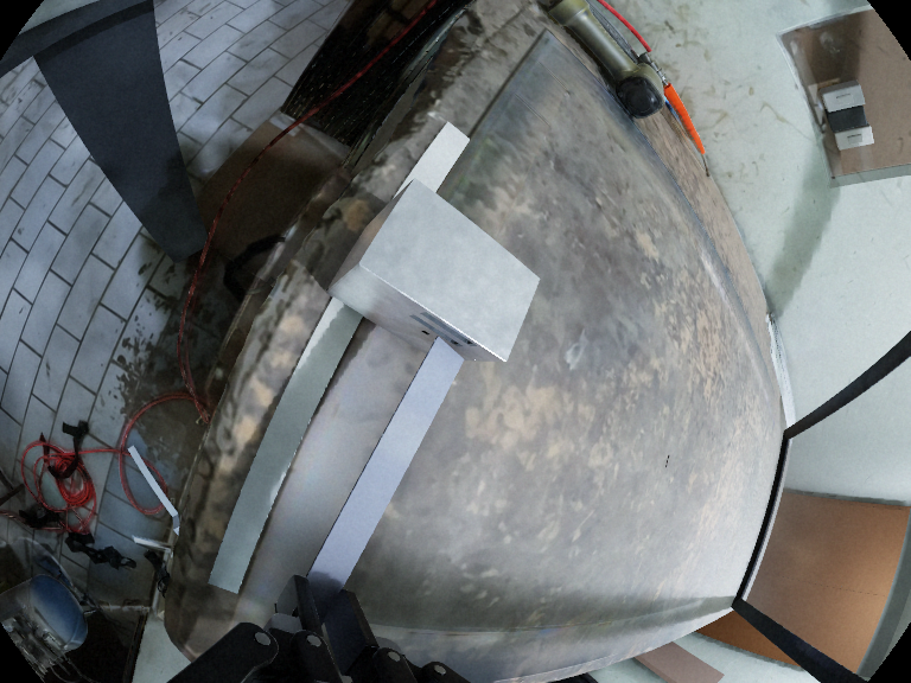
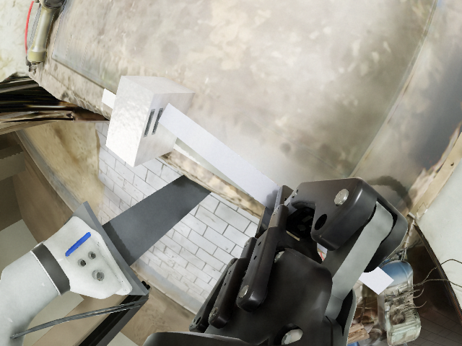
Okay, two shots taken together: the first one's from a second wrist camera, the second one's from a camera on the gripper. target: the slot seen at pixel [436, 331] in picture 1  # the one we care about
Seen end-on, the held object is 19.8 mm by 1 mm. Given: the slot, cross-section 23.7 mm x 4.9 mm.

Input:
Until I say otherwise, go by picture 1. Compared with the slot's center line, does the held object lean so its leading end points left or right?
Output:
Right
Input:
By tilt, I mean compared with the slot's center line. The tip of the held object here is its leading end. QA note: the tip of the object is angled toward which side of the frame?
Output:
Right
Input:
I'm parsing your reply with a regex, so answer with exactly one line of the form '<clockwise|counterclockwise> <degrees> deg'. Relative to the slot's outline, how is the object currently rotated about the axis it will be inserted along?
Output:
clockwise 12 deg
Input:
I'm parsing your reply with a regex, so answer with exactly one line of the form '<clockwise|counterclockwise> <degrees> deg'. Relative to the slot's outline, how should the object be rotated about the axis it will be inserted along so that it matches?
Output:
counterclockwise 12 deg
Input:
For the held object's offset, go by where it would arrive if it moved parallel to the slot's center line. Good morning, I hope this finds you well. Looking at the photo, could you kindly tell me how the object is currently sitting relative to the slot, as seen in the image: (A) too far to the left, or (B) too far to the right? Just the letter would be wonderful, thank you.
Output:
B
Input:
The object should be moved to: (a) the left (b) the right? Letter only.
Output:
a
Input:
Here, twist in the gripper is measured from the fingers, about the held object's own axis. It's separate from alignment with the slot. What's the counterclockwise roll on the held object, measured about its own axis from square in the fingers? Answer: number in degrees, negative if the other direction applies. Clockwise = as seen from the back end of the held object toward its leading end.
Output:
-11
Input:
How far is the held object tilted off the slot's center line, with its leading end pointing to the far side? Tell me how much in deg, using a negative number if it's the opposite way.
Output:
5
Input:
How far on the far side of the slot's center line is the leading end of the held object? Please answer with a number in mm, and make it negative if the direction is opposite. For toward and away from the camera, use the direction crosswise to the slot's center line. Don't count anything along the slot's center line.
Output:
6
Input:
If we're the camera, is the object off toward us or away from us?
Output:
away from us
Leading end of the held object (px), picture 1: (451, 348)
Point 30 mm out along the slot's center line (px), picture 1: (407, 391)
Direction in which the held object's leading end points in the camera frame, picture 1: [0.44, -0.82, 0.35]
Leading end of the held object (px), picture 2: (163, 112)
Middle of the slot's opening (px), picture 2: (157, 121)
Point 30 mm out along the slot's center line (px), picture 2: (181, 136)
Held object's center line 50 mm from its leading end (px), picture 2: (204, 143)
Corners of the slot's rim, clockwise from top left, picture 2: (159, 110), (162, 109), (155, 132), (152, 133)
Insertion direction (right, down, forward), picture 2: [-0.84, -0.53, 0.14]
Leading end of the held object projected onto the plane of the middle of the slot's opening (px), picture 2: (161, 111)
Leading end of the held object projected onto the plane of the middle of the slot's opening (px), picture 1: (453, 343)
